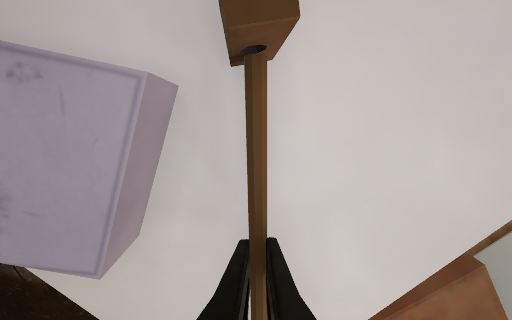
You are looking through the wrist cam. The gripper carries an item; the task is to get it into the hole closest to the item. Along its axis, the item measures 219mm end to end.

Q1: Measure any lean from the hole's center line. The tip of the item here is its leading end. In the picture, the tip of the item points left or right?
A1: right
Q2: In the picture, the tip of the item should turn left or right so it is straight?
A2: left
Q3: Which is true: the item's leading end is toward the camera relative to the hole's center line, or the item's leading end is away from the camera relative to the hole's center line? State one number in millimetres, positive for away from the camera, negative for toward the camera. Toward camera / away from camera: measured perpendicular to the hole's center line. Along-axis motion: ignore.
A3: 2
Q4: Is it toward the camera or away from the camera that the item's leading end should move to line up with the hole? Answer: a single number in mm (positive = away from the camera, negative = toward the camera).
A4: -2
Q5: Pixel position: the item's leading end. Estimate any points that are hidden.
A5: (255, 56)
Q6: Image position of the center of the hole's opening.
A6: (253, 50)
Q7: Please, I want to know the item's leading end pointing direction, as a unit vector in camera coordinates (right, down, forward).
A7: [-0.01, -0.97, -0.24]
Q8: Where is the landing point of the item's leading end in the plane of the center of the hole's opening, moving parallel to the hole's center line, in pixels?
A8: (254, 51)
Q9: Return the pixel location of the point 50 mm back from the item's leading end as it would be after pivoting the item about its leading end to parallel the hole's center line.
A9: (275, 179)
